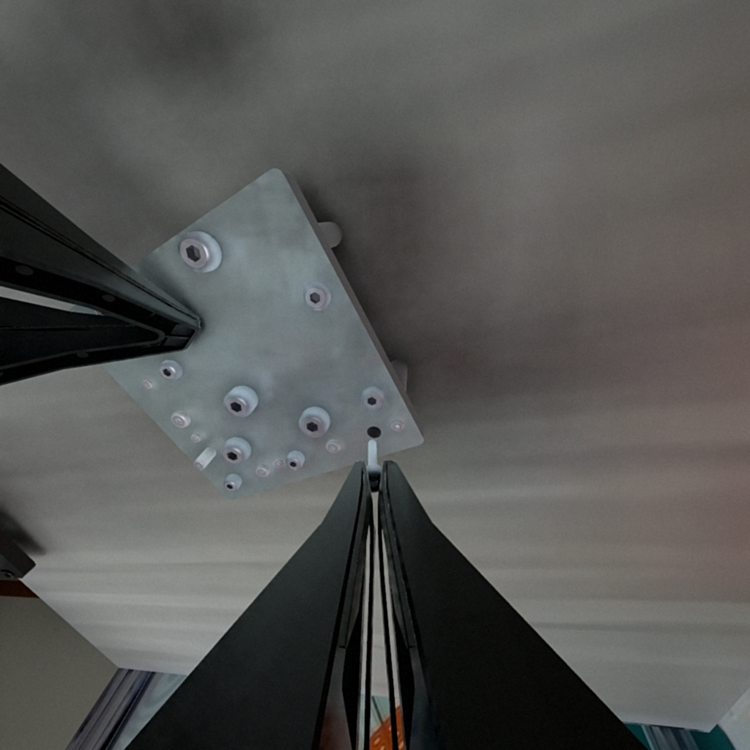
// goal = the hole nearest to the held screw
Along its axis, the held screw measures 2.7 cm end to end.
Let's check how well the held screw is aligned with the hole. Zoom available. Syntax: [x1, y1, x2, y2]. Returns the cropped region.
[290, 380, 440, 530]
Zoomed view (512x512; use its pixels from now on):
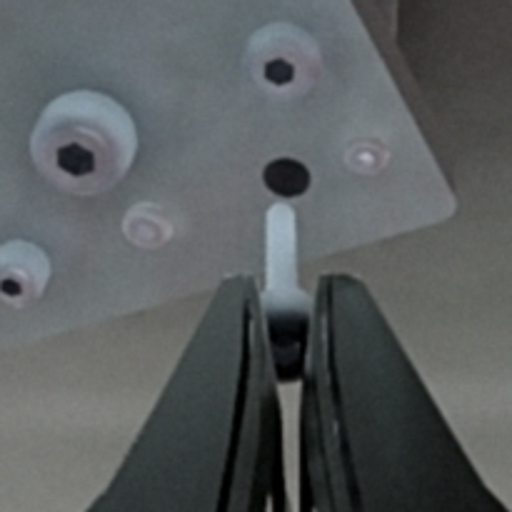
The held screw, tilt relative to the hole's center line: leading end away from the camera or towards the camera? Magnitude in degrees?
Away, 14°
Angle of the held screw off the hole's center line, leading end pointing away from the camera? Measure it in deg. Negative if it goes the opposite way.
+14
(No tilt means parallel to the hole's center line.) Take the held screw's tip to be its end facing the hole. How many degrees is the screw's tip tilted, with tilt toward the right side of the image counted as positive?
-6°
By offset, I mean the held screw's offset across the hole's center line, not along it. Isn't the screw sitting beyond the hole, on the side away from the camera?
No
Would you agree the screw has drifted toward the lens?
Yes
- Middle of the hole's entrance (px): (286, 177)
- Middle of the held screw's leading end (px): (280, 213)
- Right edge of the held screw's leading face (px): (294, 215)
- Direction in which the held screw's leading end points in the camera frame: [-0.02, -0.25, 0.97]
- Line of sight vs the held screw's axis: 27°
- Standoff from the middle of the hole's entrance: 10.1 mm
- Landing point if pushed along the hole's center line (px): (290, 160)
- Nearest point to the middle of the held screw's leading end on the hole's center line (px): (276, 231)
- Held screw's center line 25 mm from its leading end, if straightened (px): (247, 383)
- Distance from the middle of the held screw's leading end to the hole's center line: 2.8 mm
